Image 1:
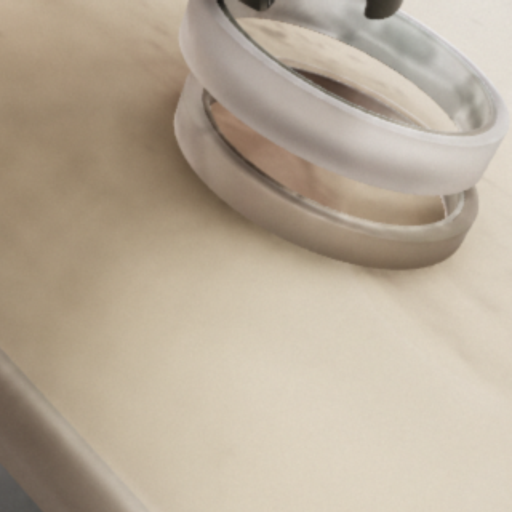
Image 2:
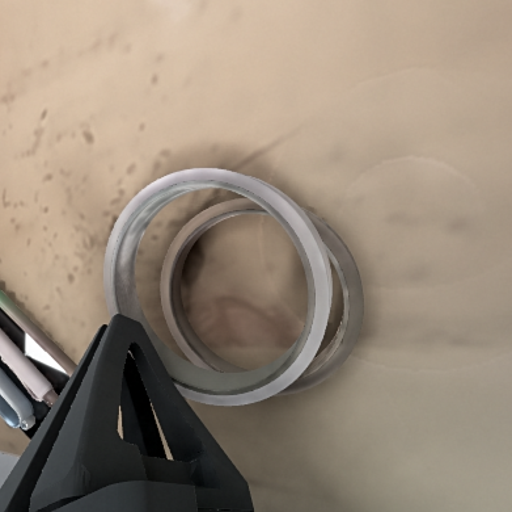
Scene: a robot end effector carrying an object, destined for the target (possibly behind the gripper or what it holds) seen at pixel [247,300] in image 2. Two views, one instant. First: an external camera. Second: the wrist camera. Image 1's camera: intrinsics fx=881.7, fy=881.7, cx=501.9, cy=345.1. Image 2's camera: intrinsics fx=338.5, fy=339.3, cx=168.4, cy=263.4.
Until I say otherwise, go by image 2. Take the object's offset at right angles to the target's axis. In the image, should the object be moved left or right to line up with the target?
Right
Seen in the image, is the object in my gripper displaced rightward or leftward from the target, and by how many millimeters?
Leftward, 13.9 mm
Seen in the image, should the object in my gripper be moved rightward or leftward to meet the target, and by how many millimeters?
Rightward, 13.9 mm
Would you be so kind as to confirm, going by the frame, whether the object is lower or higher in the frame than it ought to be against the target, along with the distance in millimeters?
Higher, 7.2 mm
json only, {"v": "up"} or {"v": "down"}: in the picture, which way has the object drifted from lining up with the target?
{"v": "up"}
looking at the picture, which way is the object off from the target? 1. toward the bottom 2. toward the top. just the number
2
